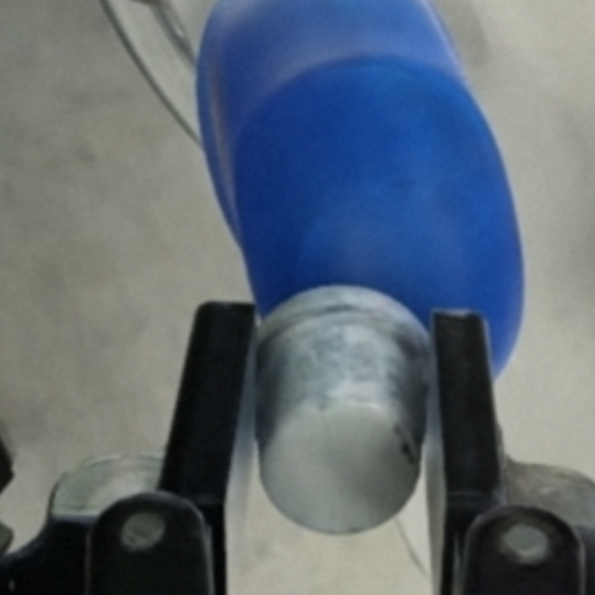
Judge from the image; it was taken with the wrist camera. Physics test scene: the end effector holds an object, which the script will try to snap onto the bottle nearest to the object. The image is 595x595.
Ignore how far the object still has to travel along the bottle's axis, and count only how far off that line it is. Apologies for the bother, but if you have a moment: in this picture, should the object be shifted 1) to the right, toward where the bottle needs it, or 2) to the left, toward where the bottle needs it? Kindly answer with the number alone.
1
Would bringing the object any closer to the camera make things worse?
No
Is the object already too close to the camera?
No
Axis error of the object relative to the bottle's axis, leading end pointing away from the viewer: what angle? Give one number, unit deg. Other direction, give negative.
-4
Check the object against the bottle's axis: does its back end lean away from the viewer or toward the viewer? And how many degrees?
away, 4°
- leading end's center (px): [340, 371]
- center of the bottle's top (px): [404, 321]
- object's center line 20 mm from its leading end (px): [340, 450]
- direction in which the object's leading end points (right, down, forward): [-0.04, -0.42, 0.91]
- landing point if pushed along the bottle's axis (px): [337, 357]
